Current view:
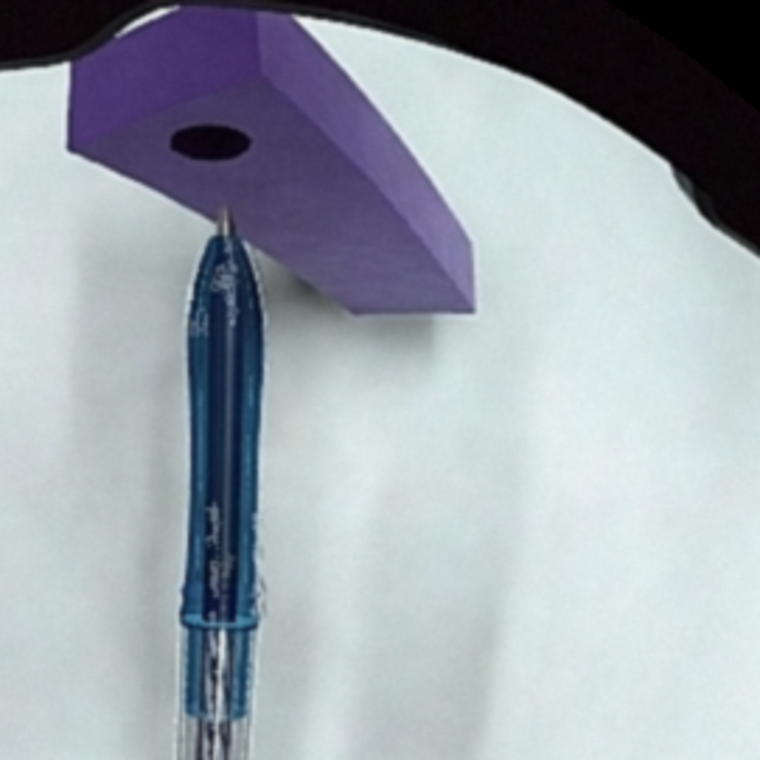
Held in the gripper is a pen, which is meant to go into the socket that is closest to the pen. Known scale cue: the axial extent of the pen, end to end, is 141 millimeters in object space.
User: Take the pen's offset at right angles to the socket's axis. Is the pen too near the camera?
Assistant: Yes
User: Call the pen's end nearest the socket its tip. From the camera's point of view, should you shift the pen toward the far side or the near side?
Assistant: The far side
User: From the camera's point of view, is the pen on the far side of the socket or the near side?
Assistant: The near side
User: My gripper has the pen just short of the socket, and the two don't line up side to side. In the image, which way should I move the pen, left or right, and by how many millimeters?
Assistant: Left, 2 mm
